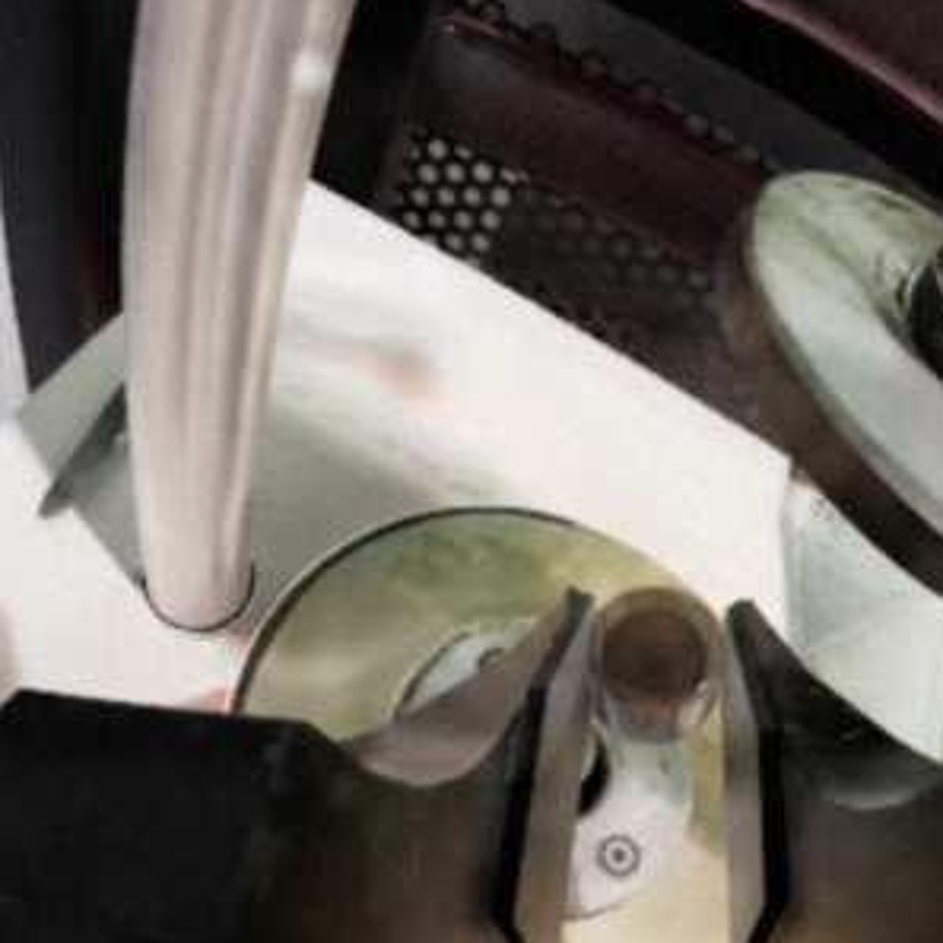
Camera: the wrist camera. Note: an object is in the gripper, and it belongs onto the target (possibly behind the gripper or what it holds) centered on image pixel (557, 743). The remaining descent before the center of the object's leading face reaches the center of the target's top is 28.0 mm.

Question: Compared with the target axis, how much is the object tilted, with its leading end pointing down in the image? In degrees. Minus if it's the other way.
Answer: 2
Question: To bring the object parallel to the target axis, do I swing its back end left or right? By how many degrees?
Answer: right, 25°
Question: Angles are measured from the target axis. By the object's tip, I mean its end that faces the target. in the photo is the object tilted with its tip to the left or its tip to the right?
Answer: right
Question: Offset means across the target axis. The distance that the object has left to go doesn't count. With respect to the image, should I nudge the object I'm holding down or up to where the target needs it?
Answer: down
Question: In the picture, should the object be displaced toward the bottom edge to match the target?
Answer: Yes
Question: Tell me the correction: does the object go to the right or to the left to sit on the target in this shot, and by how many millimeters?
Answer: To the left, 9.0 millimeters
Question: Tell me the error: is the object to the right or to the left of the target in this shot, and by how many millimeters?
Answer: To the right, 9.0 millimeters
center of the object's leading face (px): [653, 686]
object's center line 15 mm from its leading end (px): [654, 648]
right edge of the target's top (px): [597, 750]
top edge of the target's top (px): [559, 703]
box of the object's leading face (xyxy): [588, 630, 717, 746]
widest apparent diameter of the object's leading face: 129 px
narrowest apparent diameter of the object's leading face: 115 px
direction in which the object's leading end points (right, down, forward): [-0.02, 0.59, 0.81]
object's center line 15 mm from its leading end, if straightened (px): [690, 654]
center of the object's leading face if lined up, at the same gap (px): [608, 697]
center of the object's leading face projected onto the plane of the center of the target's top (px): [597, 733]
